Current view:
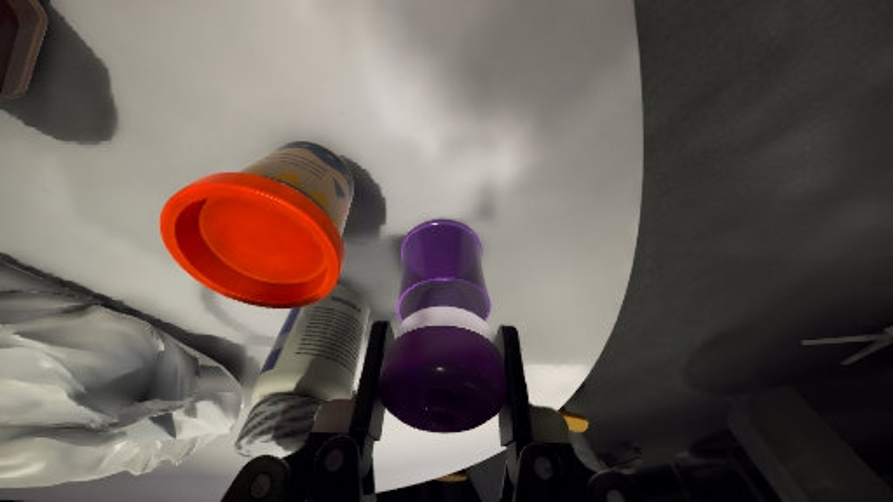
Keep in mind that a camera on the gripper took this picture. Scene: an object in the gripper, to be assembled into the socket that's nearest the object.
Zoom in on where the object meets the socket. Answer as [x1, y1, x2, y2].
[300, 220, 540, 460]
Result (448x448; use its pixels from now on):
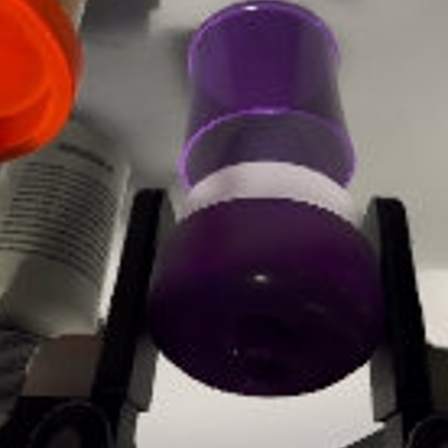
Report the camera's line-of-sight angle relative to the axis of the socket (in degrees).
51
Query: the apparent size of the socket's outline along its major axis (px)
165
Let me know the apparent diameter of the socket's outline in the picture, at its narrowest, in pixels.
105
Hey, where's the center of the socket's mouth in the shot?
x=268, y=169
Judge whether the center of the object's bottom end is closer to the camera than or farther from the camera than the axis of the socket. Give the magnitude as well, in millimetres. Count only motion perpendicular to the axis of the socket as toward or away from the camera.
0 mm
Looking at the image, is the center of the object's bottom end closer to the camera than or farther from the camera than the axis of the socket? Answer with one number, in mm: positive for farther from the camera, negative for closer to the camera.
0
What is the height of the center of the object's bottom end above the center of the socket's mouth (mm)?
16
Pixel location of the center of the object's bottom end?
x=269, y=225
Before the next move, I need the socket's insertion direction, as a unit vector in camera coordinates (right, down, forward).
[-0.04, -0.63, 0.77]
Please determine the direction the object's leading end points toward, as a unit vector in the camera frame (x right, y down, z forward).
[0.03, -0.56, 0.83]
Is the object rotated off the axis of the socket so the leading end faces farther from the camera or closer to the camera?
Farther
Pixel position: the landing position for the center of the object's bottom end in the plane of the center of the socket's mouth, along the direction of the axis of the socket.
x=266, y=169
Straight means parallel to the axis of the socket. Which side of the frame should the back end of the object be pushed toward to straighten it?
Right
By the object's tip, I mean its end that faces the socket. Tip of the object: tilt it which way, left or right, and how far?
4° to the left
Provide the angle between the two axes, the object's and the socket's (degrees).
7
